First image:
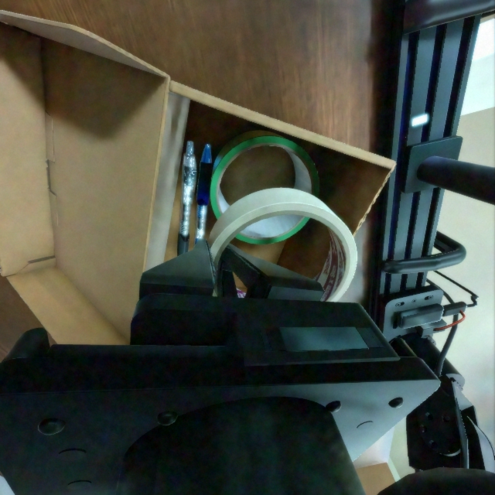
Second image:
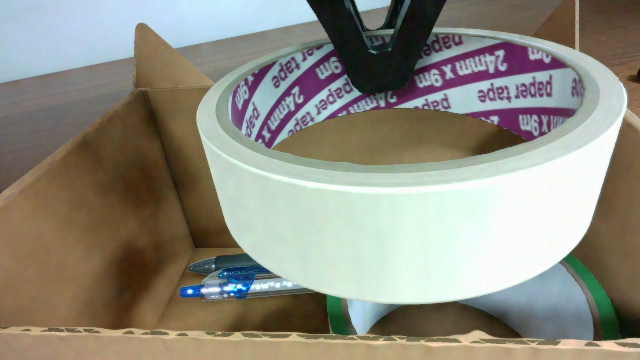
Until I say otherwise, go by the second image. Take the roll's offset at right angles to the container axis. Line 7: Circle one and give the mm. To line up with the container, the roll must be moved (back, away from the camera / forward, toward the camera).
Back, away from the camera, 16.6 mm
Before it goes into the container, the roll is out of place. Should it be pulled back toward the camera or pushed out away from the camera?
Pushed out
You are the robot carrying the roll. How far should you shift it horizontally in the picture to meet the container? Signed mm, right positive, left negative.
-18.8 mm
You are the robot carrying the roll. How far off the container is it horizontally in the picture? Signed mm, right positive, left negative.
+18.8 mm
